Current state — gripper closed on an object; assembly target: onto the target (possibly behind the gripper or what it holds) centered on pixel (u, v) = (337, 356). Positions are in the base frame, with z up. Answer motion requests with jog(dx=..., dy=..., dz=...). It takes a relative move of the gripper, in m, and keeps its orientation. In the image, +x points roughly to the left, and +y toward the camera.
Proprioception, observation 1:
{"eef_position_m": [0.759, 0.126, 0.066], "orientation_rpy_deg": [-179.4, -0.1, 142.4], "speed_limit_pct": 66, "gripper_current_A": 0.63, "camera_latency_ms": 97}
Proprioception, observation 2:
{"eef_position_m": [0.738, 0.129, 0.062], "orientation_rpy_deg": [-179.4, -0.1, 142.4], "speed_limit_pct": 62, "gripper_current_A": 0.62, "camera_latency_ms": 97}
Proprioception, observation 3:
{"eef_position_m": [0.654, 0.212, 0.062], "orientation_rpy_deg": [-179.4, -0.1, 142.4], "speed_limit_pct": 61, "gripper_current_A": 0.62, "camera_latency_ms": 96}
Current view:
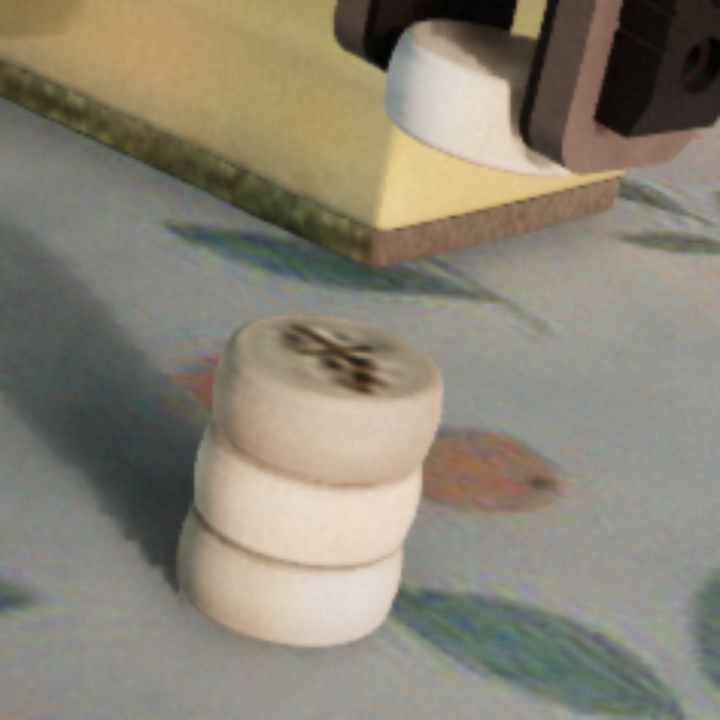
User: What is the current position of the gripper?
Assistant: [0.654, 0.212, 0.062]
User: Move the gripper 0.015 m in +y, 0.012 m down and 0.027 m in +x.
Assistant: jog(dx=0.027, dy=0.015, dz=-0.012)
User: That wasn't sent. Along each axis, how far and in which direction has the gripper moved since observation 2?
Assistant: [-0.084, 0.083, 0.000]
